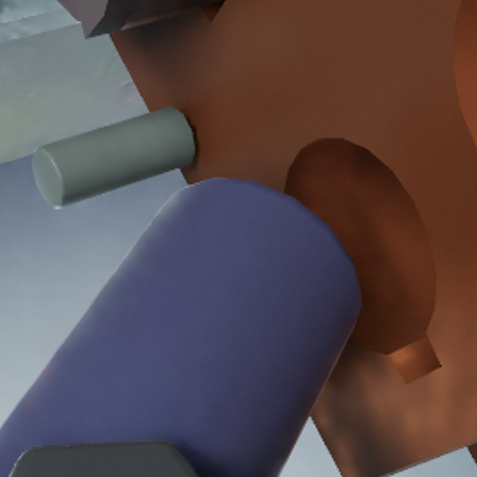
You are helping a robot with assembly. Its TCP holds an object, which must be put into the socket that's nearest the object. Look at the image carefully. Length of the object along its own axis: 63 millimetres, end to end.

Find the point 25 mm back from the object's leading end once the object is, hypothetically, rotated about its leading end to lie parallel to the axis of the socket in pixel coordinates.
[81, 337]
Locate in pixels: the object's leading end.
[254, 266]
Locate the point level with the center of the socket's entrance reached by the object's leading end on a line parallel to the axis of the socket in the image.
[334, 233]
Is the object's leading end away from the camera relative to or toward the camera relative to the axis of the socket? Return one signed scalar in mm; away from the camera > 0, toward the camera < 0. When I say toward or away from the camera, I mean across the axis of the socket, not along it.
3
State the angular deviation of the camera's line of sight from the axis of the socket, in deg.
53°
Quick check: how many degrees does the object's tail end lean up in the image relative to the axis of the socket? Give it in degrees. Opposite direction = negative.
-27
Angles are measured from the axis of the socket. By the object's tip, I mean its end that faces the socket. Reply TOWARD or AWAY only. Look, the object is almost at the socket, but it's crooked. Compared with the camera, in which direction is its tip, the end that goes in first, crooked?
AWAY
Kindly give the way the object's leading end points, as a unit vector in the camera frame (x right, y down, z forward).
[0.42, -0.69, 0.59]
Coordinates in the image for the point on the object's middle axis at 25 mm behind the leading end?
[164, 413]
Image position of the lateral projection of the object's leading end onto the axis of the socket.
[281, 296]
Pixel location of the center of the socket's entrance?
[361, 262]
